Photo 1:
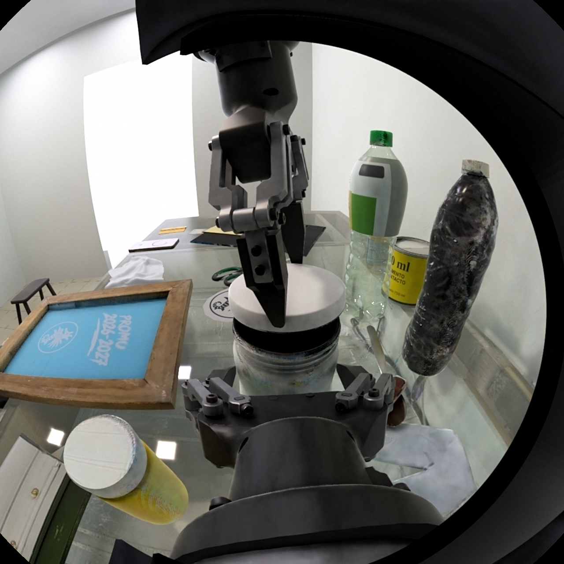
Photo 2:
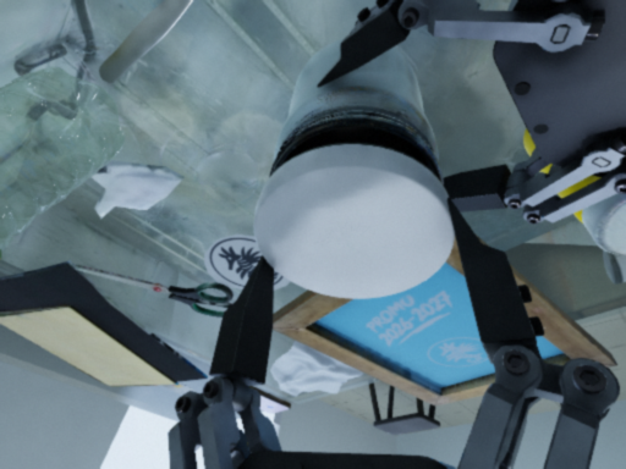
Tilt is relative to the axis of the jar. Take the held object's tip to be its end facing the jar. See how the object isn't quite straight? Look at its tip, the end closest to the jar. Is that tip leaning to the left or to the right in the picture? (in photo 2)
Right
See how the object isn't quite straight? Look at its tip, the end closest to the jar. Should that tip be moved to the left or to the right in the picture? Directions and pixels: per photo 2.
Left
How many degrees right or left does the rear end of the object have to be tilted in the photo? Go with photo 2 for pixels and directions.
2° right.
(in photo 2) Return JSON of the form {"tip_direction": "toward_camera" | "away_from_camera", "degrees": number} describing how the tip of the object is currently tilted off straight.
{"tip_direction": "toward_camera", "degrees": 3}
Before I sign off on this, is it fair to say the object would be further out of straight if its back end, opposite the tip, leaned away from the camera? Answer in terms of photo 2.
Yes
